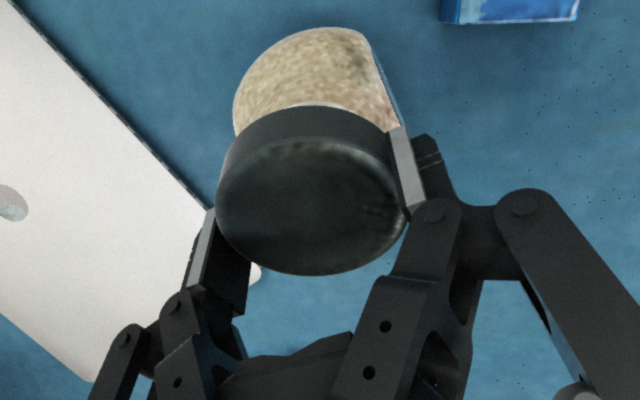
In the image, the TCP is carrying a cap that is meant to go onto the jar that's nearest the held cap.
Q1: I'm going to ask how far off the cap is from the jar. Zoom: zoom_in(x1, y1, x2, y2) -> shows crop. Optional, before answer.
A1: zoom_in(130, 10, 410, 290)
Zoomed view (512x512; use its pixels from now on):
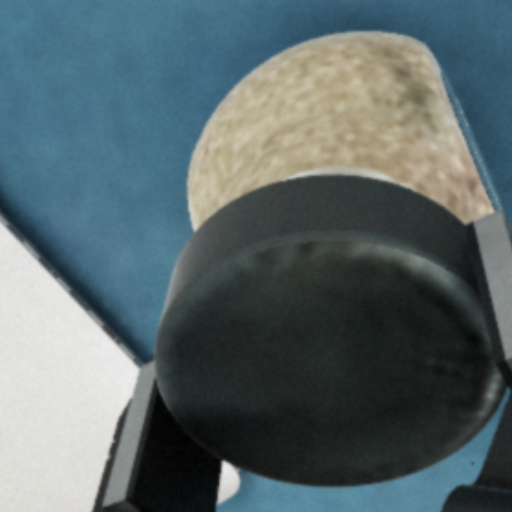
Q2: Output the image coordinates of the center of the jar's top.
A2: [342, 291]
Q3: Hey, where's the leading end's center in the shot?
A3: [334, 316]
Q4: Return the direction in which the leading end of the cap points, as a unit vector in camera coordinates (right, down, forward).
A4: [-0.01, -0.69, 0.72]
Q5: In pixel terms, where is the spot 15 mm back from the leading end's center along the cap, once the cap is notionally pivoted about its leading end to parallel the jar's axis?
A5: [323, 348]
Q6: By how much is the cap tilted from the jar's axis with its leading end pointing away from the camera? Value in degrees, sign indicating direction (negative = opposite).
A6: -15.2
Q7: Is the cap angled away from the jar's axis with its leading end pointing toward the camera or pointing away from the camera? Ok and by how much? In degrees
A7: toward, 15.2°
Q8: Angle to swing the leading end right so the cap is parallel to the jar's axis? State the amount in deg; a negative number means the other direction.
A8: 12.3
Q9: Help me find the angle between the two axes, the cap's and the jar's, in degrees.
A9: 19.5°
